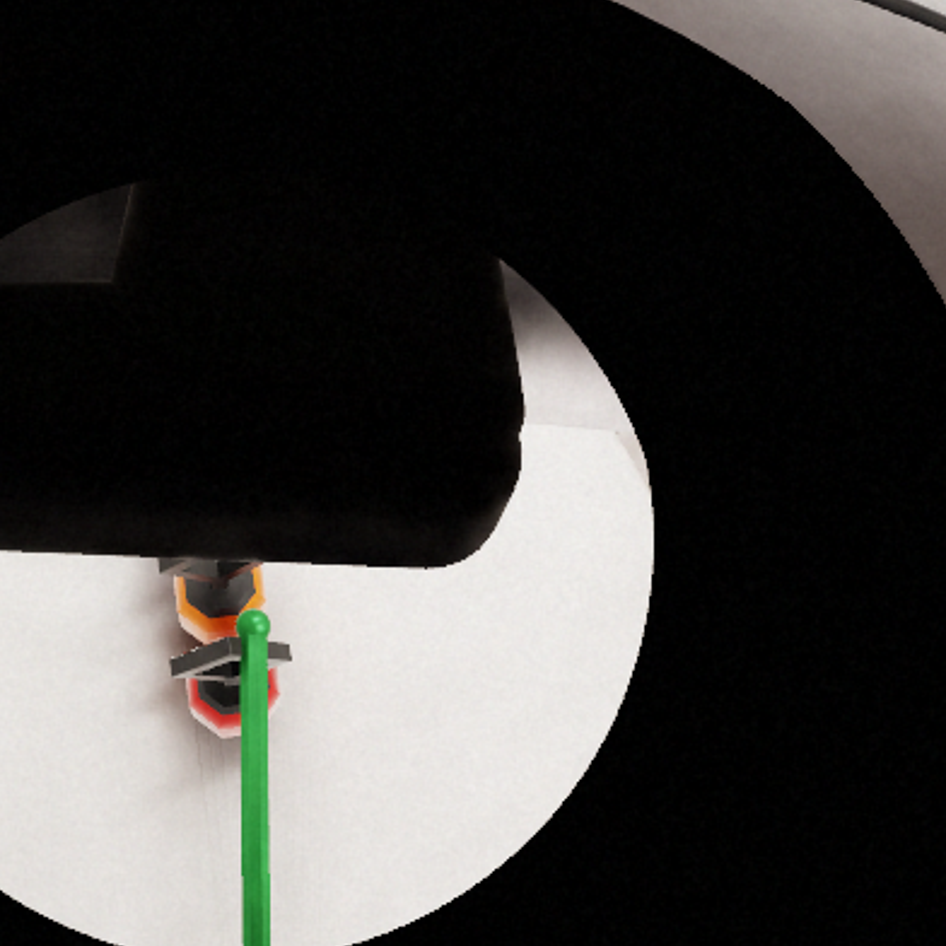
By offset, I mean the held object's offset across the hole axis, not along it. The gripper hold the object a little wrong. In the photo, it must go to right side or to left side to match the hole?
Left side
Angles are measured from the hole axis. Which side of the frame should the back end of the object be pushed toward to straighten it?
Right
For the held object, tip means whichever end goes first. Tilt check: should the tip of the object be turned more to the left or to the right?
left
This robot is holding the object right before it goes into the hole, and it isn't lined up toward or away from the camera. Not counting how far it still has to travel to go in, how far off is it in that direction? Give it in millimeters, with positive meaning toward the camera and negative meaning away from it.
+6.7 mm
